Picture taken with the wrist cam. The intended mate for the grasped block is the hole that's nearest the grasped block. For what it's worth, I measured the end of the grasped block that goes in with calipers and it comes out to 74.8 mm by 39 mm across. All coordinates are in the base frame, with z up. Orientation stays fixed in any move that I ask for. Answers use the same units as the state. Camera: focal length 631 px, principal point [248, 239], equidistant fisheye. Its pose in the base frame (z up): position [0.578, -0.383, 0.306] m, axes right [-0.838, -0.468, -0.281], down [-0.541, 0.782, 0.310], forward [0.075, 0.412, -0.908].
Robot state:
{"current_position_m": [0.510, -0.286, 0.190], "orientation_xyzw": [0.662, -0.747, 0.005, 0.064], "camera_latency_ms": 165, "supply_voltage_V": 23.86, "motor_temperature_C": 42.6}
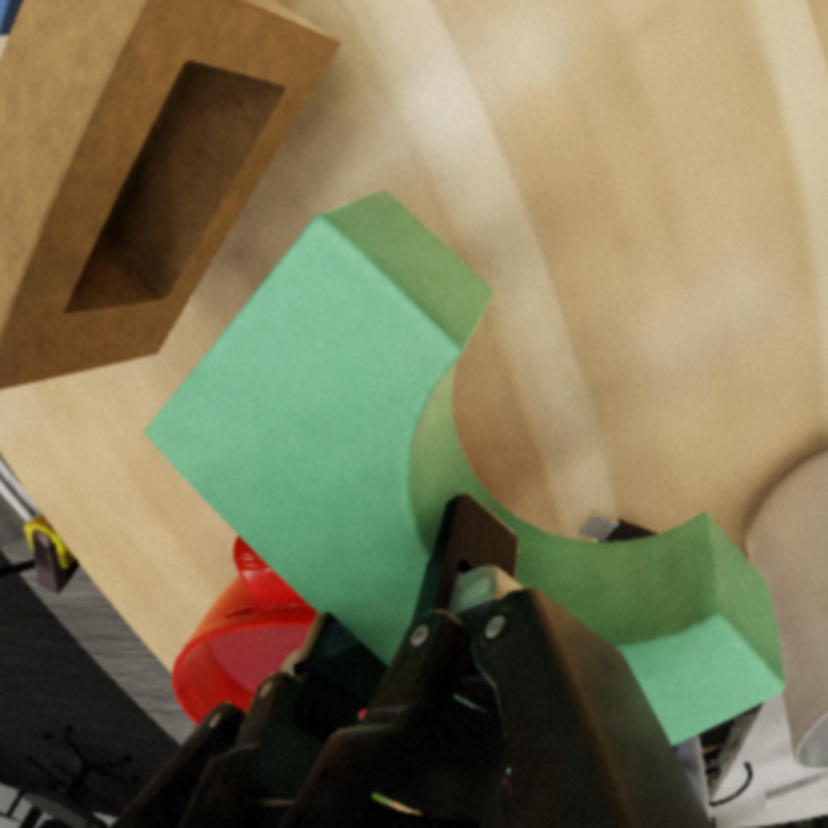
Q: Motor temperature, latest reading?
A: 42.6 C
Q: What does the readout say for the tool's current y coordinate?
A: -0.286 m
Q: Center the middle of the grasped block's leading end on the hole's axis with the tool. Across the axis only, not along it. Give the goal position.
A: [0.509, -0.290, 0.188]
